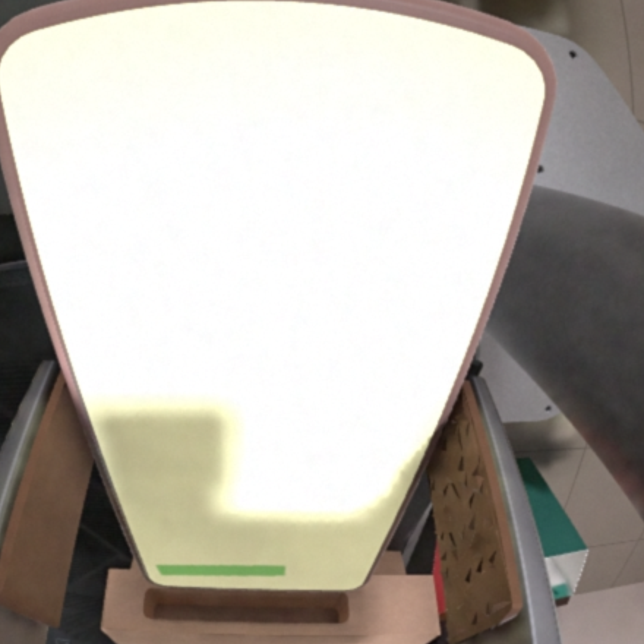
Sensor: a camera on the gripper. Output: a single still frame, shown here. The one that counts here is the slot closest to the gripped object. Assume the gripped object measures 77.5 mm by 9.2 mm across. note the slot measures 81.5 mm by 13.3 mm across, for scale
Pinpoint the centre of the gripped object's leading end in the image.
x=254, y=581
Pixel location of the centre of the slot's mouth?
x=246, y=606
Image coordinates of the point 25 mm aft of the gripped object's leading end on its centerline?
x=256, y=545
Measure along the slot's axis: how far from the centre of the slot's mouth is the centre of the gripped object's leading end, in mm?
21.1 mm
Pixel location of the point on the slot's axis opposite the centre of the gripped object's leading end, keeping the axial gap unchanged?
x=246, y=587
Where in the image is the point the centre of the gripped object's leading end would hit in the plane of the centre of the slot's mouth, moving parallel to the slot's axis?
x=253, y=600
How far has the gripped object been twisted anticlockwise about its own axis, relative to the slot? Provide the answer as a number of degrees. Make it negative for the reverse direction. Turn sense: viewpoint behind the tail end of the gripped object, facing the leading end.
-0.5
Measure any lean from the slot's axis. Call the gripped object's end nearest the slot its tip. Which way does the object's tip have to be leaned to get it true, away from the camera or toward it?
Away
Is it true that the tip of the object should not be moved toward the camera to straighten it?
Yes
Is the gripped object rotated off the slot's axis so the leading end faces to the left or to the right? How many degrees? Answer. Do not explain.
0.5° right
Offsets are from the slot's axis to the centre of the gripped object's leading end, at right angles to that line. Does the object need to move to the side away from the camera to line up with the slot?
No
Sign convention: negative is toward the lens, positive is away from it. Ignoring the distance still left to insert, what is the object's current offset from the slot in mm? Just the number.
2.4
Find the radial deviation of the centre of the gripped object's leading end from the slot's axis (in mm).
3.6
